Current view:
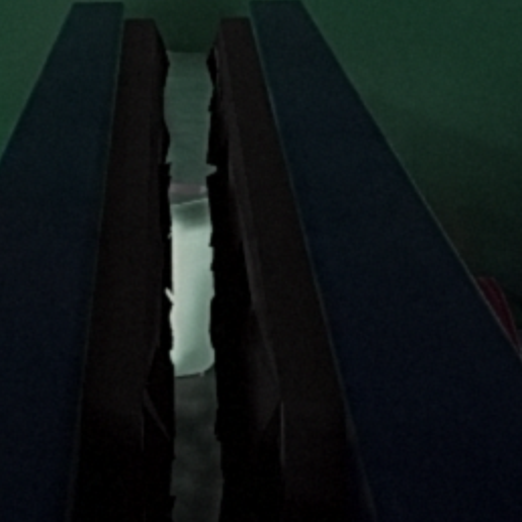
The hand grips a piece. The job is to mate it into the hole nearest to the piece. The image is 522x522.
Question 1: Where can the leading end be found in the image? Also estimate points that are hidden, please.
(187, 380)

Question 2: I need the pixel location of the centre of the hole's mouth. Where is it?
(178, 368)

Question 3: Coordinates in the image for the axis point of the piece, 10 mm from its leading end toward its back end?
(188, 255)

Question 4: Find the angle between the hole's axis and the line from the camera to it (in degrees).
62.4 deg

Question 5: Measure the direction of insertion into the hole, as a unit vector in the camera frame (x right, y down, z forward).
[-0.05, 0.94, 0.33]

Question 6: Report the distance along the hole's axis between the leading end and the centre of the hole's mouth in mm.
0 mm

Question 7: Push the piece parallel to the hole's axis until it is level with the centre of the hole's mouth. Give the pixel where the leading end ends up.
(187, 381)

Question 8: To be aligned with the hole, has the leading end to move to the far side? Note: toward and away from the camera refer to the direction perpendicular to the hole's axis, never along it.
yes

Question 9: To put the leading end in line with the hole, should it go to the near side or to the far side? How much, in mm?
far side, 2 mm

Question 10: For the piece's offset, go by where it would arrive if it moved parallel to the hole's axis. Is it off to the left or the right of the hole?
right

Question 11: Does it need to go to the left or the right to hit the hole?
left

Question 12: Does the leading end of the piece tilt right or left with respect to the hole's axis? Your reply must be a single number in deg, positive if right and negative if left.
3.2
